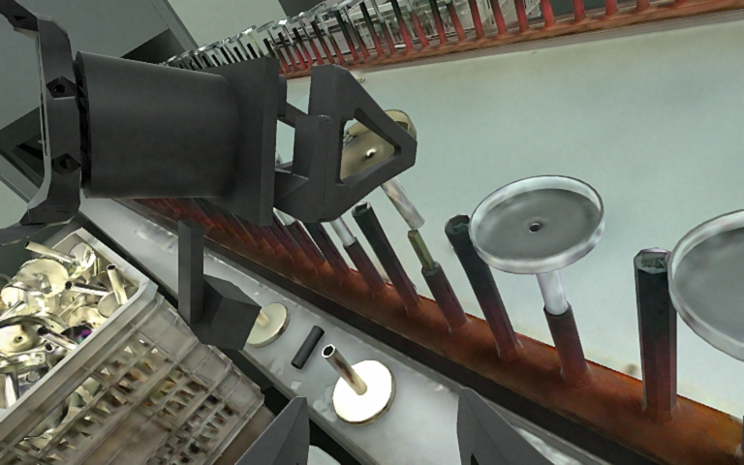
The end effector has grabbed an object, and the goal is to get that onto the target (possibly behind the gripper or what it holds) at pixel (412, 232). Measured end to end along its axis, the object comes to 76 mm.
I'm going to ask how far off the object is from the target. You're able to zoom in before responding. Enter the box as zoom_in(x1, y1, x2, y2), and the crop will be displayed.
zoom_in(370, 170, 470, 270)
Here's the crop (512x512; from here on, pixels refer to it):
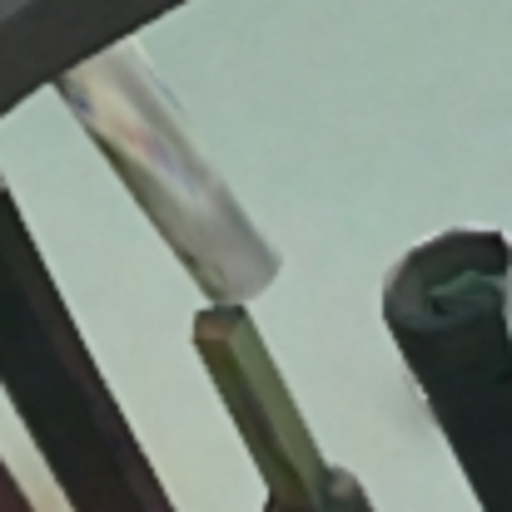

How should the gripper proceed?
Swing the object's rear end 6° to the right and 4° away from the viewer, pivoting on its lower end. Move the object 6.1 mm to the left and 4.0 mm toward the viewer. Then guide it straight on.

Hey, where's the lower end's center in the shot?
(241, 272)

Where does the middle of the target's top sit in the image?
(216, 318)

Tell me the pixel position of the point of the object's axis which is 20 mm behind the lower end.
(177, 180)

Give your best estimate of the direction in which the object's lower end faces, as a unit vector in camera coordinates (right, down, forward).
[0.50, 0.62, 0.60]

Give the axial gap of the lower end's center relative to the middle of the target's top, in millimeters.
2.3

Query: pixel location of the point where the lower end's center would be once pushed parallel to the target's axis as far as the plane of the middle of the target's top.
(247, 284)
